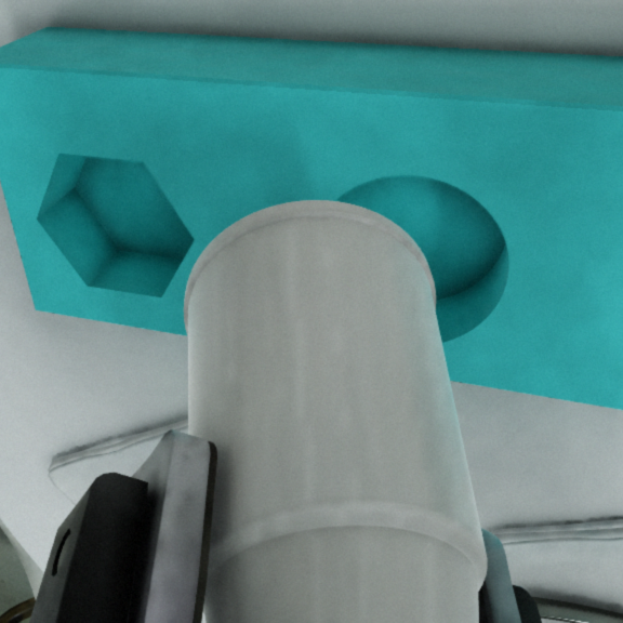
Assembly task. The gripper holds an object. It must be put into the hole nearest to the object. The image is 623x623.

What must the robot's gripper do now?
Tilt the object's rear end 18° to the left, pivoting on its leading end. Shift the object 16 mm to the right and 11 mm away from the viewer. Then guide it straight in.
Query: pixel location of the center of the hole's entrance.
(404, 267)
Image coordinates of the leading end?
(308, 307)
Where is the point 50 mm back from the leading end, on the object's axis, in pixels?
(336, 564)
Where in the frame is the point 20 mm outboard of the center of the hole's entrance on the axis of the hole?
(393, 315)
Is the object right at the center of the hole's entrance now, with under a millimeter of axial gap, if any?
No
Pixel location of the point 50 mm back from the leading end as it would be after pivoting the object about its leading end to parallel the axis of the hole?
(215, 533)
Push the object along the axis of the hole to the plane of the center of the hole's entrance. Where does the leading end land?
(349, 209)
